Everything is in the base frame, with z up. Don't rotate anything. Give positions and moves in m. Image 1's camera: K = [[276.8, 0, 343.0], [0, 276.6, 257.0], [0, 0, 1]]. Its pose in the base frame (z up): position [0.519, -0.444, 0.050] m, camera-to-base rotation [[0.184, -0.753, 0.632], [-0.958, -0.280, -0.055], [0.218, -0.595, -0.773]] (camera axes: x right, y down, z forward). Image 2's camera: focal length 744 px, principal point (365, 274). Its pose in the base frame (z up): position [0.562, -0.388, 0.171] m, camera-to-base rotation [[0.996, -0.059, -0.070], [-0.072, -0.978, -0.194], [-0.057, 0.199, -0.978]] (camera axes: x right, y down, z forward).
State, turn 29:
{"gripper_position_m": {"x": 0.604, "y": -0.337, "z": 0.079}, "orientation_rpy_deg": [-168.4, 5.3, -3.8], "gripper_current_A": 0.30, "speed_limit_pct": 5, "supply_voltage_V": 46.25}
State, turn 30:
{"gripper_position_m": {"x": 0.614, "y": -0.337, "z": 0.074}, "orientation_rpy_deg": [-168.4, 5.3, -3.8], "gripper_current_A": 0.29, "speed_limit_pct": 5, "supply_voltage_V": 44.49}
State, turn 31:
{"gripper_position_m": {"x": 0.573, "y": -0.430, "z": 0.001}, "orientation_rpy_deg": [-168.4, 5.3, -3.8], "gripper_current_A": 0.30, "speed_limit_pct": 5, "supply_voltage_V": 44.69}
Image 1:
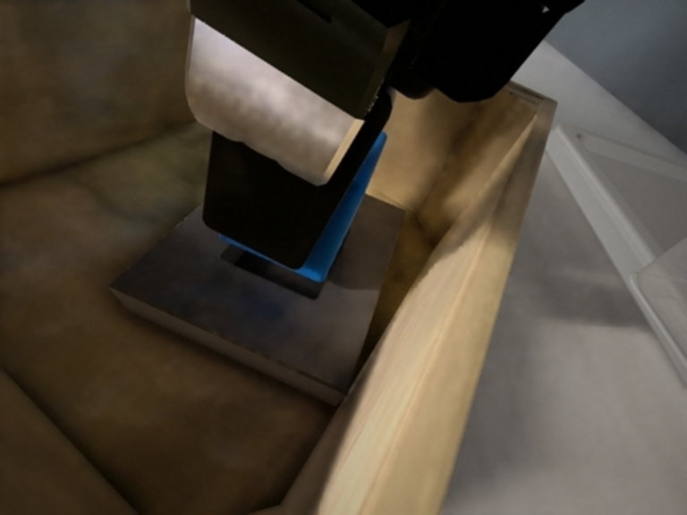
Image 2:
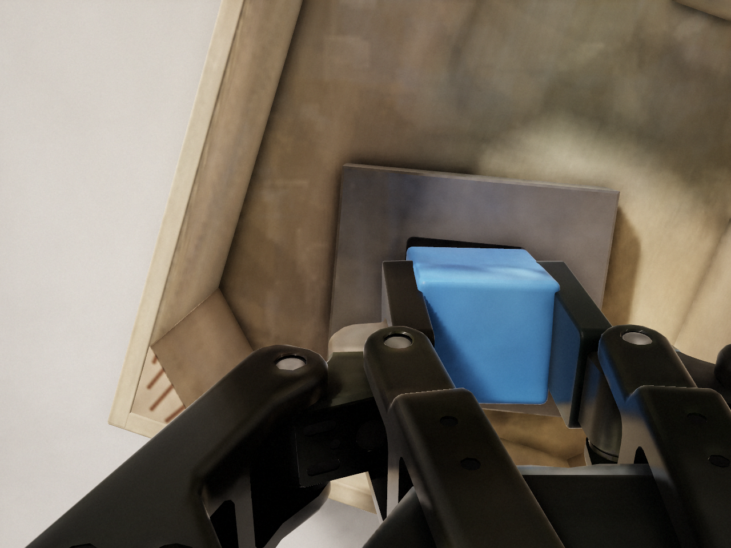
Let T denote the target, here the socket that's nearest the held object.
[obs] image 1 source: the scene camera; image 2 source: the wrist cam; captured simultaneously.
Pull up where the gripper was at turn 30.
{"x": 0.614, "y": -0.337, "z": 0.074}
